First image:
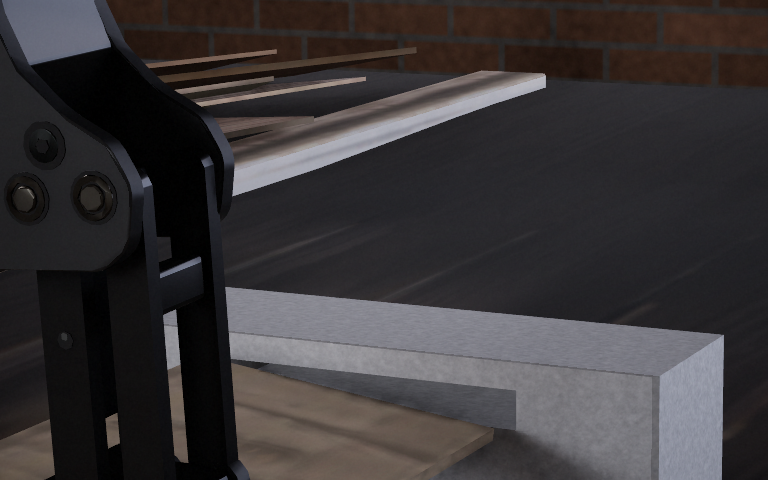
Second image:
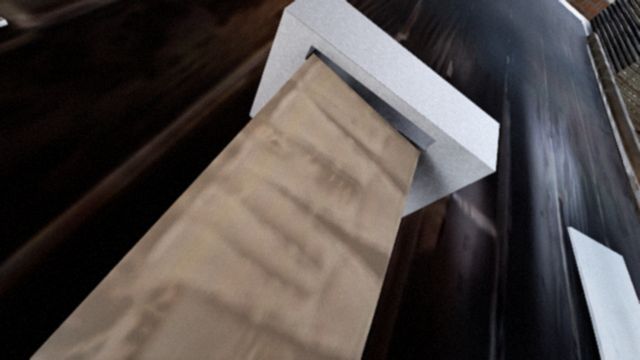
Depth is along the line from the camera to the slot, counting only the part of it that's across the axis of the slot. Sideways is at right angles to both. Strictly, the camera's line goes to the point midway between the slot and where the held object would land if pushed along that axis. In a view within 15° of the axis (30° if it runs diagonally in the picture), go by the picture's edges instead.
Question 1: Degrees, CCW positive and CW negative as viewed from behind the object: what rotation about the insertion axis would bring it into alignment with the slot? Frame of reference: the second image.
7°
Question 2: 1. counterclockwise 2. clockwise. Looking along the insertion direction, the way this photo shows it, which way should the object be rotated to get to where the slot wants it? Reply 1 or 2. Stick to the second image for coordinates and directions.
1
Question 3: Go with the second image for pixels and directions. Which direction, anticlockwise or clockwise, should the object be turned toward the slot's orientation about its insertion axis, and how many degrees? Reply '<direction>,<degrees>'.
anticlockwise,7
